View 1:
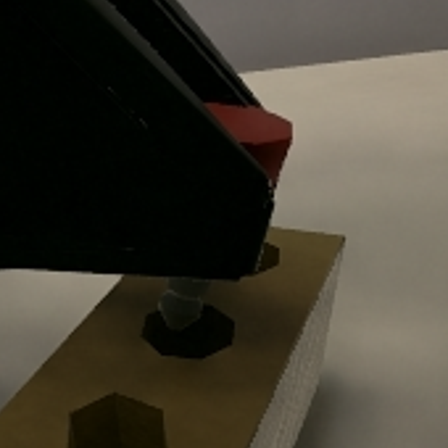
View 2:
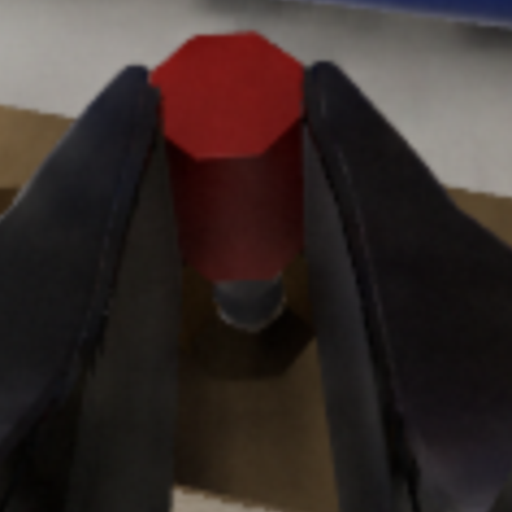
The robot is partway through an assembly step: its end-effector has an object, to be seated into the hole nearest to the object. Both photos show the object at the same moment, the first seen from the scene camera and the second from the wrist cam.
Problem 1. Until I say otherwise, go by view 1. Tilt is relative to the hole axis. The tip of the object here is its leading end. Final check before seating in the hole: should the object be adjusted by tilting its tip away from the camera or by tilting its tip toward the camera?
It should be adjusted by tilting its tip 2° toward the camera.
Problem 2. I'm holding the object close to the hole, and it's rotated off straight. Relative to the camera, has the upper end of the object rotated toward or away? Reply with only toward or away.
toward
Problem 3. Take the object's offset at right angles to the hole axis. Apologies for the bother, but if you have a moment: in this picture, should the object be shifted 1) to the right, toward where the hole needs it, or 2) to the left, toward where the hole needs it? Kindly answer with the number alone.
1
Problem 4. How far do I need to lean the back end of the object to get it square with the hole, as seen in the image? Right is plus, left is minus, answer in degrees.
-13°
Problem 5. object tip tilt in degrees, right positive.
-13
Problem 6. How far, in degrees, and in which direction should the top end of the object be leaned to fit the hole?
13° to the left
